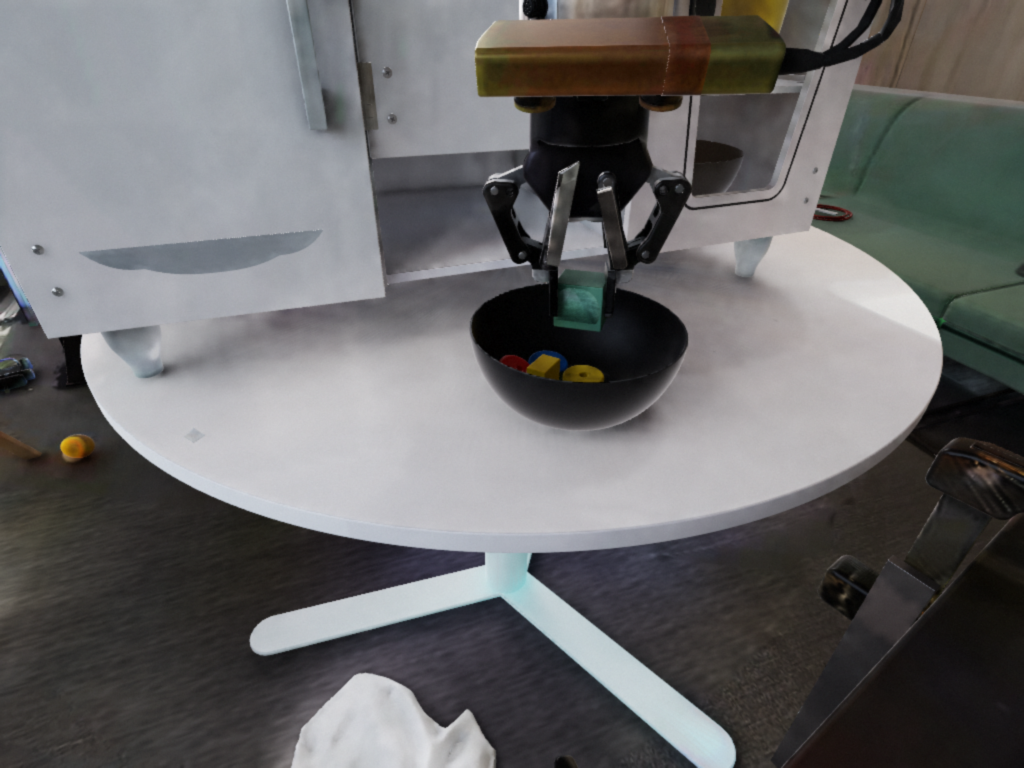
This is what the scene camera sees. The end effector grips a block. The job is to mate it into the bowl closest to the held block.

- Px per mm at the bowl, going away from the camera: 0.6
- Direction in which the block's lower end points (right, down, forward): [0.03, 0.84, 0.54]
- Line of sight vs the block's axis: 64°
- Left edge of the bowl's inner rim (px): (473, 317)

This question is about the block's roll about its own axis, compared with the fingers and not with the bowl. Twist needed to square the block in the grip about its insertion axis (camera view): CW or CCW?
CCW

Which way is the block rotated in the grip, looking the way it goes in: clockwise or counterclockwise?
clockwise
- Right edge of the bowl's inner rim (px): (685, 332)

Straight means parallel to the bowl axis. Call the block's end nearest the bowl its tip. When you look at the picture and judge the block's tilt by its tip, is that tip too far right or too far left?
The tip is too far right.

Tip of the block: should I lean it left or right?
Left.

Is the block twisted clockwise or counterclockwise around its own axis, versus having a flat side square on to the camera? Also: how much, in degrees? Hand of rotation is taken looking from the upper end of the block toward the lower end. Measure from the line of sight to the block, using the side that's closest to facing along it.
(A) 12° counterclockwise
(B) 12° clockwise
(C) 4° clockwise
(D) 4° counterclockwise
B

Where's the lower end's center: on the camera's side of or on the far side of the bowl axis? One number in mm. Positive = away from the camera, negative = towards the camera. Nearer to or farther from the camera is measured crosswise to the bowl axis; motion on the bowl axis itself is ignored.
-0.6
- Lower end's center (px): (581, 320)
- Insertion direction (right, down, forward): [-0.01, 0.84, 0.55]
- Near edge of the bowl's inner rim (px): (572, 381)
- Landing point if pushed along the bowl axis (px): (580, 325)
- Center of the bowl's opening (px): (577, 324)
